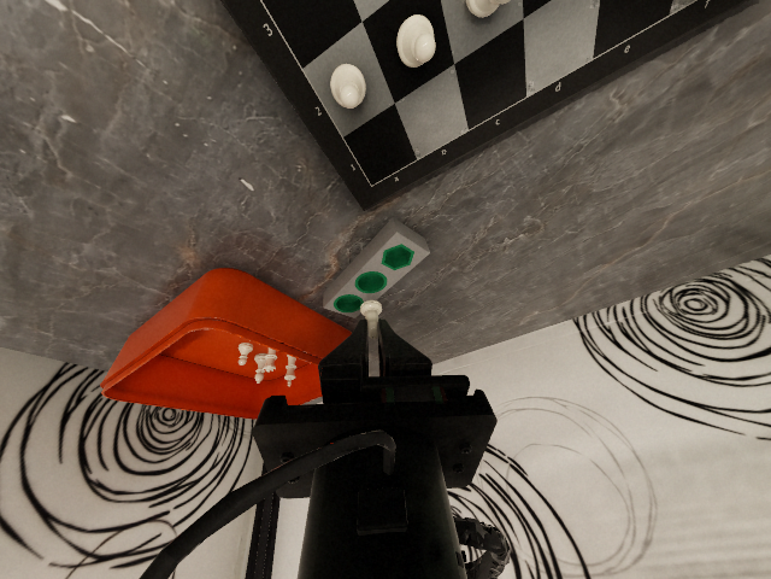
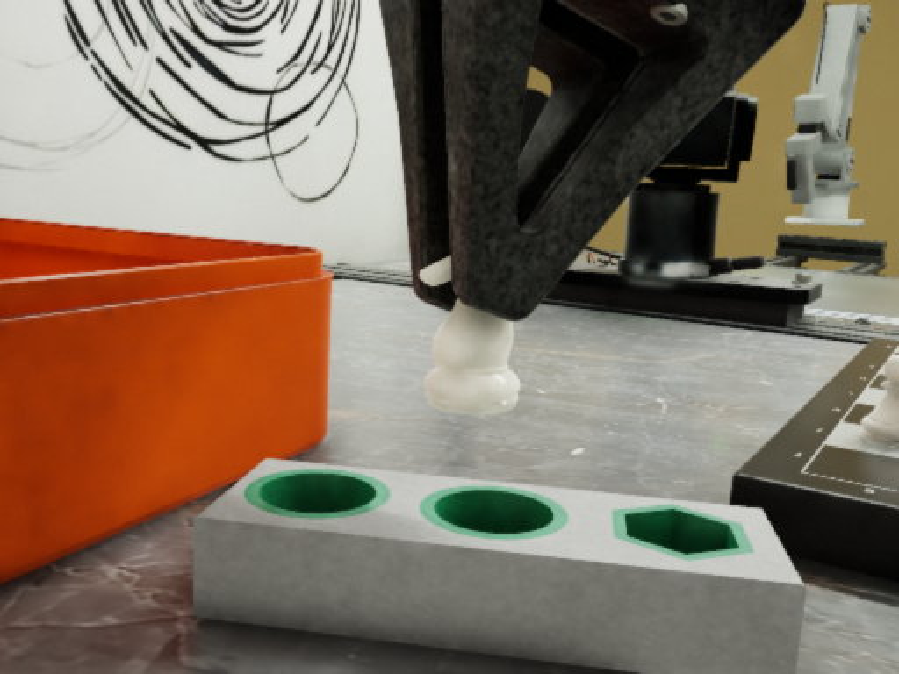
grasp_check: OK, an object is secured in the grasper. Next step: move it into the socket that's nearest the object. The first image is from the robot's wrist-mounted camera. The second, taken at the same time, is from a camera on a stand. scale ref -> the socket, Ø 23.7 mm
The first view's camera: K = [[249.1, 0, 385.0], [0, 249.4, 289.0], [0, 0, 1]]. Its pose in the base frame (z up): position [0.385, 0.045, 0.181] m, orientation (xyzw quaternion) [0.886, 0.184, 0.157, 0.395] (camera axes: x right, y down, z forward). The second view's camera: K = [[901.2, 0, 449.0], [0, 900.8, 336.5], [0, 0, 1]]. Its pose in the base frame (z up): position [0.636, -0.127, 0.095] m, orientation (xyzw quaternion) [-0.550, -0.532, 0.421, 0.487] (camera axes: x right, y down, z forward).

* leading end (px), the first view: (370, 305)
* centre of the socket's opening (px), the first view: (371, 282)
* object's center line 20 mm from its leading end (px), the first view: (372, 325)
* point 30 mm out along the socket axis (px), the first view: (374, 309)
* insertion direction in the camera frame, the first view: [-0.13, -0.76, 0.64]
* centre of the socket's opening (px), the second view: (493, 510)
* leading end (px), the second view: (471, 404)
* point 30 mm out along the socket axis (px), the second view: (503, 362)
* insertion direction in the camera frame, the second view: [-0.06, 0.98, 0.17]
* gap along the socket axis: 21.5 mm
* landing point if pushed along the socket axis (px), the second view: (465, 510)
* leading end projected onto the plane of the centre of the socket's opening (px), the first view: (368, 286)
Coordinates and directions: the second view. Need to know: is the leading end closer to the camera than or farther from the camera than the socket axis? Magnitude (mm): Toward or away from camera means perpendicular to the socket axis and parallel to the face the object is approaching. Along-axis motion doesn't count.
0.9 mm closer
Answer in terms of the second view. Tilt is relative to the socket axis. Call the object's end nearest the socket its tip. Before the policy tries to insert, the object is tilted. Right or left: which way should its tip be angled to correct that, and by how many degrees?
Left, 2 degrees
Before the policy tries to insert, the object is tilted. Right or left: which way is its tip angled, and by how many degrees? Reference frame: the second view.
Right, 2 degrees
